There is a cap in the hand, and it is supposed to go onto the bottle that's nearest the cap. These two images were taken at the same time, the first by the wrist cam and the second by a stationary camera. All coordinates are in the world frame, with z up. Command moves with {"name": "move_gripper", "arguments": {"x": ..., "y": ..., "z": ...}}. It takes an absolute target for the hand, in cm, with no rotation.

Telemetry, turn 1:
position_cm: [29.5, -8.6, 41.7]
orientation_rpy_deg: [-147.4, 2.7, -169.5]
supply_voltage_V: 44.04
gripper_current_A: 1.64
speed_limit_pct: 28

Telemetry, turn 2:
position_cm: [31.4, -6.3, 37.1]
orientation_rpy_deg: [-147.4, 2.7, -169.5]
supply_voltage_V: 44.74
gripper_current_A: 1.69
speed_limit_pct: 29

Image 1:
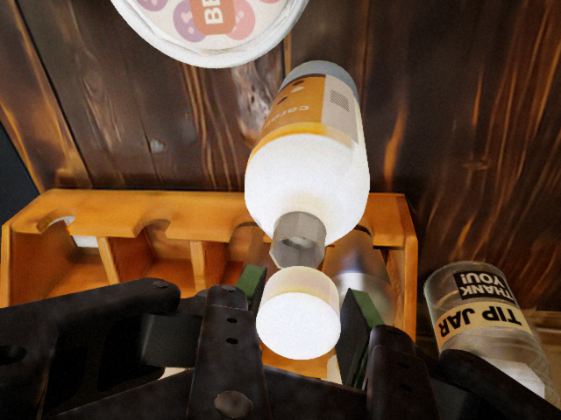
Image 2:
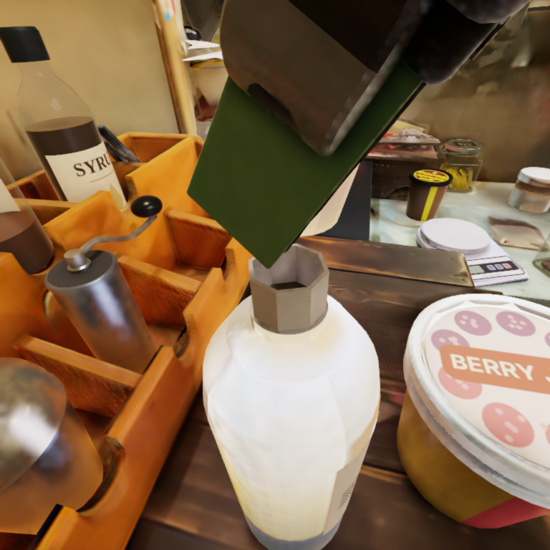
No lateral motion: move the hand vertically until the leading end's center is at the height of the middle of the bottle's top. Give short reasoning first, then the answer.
Now at [31.4, -6.3, 37.1]
Move by [0.0, 0.0, -2.6]
x: 31.4 + 0.0 = 31.4
y: -6.3 + 0.0 = -6.3
z: 37.1 - 2.6 = 34.5
Answer: {"name": "move_gripper", "arguments": {"x": 31.4, "y": -6.3, "z": 34.5}}
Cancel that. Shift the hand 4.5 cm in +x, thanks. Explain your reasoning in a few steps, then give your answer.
Now at [31.4, -6.3, 37.1]
Move by [4.5, 0.0, 0.0]
x: 31.4 + 4.5 = 35.9
y: -6.3 + 0.0 = -6.3
z: 37.1 + 0.0 = 37.1
Answer: {"name": "move_gripper", "arguments": {"x": 35.9, "y": -6.3, "z": 37.1}}
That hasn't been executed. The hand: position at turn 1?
[29.5, -8.6, 41.7]
